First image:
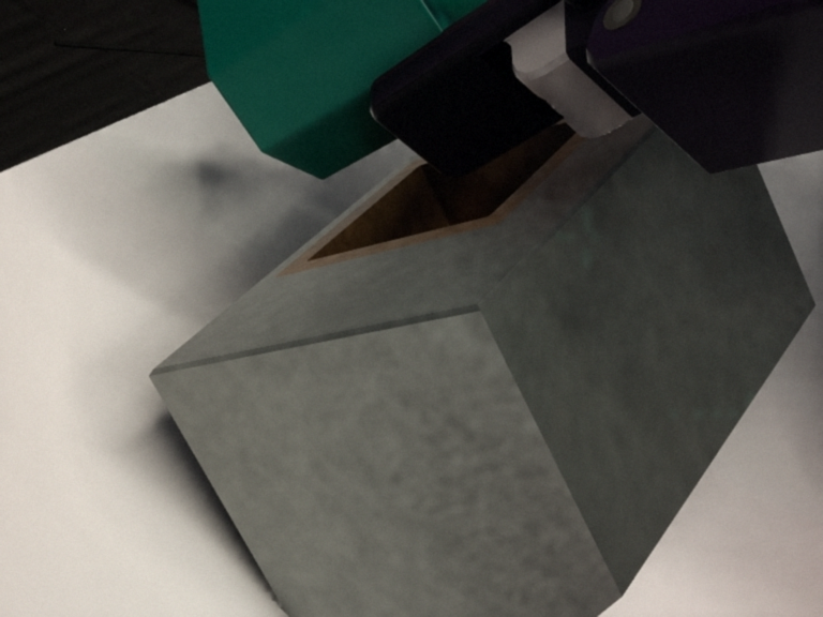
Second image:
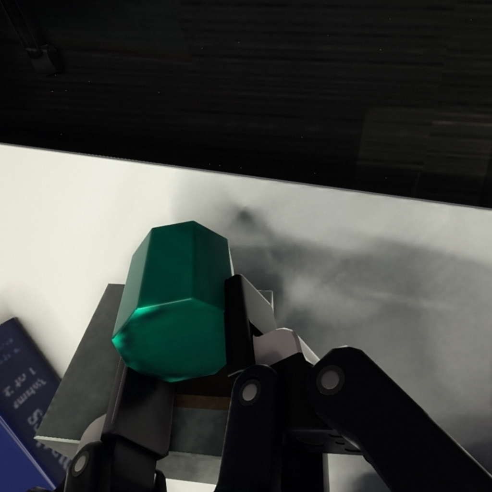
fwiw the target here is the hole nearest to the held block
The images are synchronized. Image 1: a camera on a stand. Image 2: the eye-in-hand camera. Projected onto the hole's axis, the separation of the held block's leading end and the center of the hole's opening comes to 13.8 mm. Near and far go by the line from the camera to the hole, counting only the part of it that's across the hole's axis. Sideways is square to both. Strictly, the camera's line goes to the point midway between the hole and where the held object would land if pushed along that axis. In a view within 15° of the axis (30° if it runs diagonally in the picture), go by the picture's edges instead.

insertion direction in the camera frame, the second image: [0.08, 0.69, 0.72]
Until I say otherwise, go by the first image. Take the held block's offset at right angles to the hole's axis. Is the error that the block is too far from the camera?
No
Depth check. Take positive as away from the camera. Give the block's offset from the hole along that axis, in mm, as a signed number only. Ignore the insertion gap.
-1
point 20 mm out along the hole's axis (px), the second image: (191, 318)
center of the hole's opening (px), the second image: (201, 344)
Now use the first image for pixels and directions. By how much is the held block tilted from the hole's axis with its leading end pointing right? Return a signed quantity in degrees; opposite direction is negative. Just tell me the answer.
7
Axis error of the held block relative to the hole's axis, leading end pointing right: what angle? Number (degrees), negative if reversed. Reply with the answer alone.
7
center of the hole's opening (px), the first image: (450, 188)
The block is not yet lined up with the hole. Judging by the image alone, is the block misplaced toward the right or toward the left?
Toward the right
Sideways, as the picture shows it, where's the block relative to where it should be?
Too far right
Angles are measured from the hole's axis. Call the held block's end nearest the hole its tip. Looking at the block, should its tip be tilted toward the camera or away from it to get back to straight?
away
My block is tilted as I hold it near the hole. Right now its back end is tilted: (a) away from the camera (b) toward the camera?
a
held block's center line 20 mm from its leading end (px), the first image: (359, 15)
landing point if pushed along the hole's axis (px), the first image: (459, 185)
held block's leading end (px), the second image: (193, 331)
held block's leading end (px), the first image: (424, 115)
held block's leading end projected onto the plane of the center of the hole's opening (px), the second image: (199, 348)
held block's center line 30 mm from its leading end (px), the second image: (173, 276)
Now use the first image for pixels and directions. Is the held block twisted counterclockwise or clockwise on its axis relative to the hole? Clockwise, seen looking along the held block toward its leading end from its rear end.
counterclockwise
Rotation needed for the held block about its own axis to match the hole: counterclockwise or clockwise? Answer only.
clockwise
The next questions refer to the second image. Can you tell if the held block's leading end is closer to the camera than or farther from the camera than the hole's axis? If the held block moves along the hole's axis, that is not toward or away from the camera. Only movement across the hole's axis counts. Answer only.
closer
